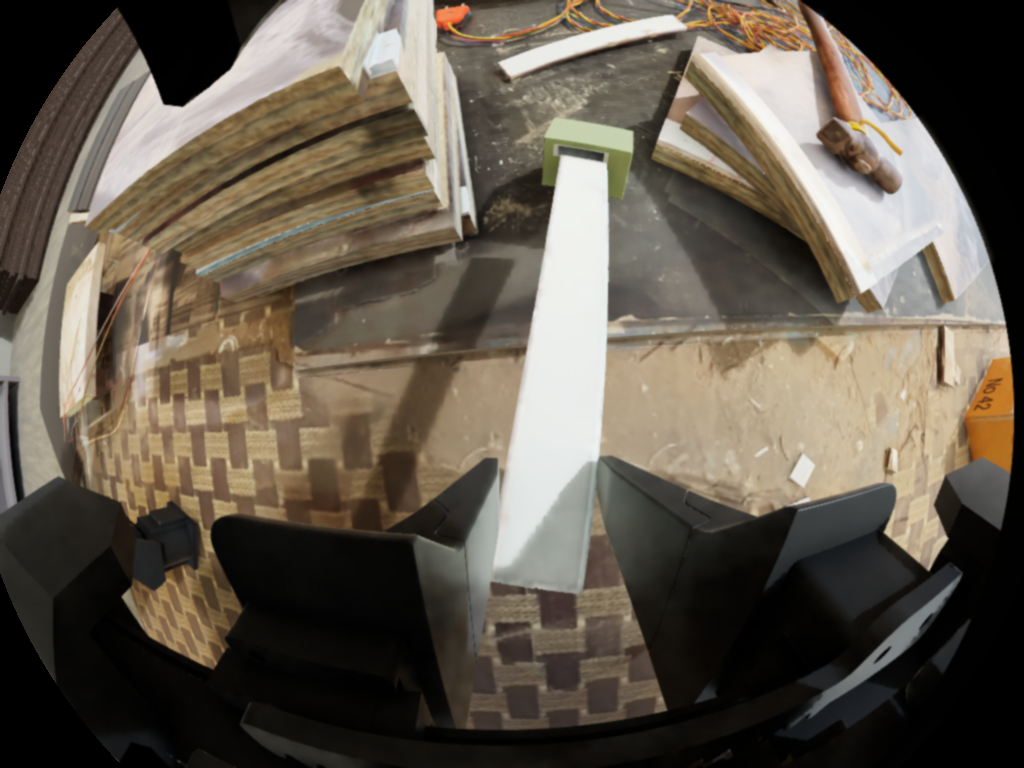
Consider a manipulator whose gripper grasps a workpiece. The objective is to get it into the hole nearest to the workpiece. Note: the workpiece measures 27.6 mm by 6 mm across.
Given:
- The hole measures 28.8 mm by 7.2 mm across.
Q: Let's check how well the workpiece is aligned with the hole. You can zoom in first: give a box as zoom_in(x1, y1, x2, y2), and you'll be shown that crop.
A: zoom_in(490, 120, 670, 300)
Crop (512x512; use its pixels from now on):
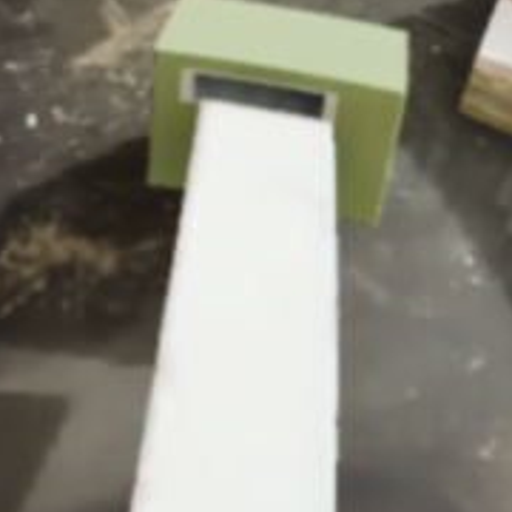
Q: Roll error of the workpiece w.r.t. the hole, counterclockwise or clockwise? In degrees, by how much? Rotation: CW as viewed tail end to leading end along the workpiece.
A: 3 degrees clockwise
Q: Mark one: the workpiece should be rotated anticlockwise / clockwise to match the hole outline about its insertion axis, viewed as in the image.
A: anticlockwise
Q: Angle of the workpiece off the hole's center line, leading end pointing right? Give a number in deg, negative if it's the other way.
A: -5
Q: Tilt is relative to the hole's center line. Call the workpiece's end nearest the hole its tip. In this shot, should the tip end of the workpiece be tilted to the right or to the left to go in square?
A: It should be tilted to the right.
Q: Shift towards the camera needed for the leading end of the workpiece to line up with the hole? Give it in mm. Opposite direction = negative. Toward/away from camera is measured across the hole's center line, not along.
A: 0
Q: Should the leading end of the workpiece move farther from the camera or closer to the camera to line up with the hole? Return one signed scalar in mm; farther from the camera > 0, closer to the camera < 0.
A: 0
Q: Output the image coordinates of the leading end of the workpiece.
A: [265, 120]
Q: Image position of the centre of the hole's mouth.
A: [257, 96]
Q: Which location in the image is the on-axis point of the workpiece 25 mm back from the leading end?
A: [261, 179]
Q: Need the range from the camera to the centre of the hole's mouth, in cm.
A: 24.8 cm
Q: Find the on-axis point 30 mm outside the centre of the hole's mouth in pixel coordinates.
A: [240, 158]
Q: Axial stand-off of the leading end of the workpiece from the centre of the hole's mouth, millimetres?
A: 12 mm
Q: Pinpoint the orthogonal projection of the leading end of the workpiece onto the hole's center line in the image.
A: [251, 119]
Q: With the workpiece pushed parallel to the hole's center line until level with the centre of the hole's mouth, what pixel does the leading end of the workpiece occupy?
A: [270, 98]
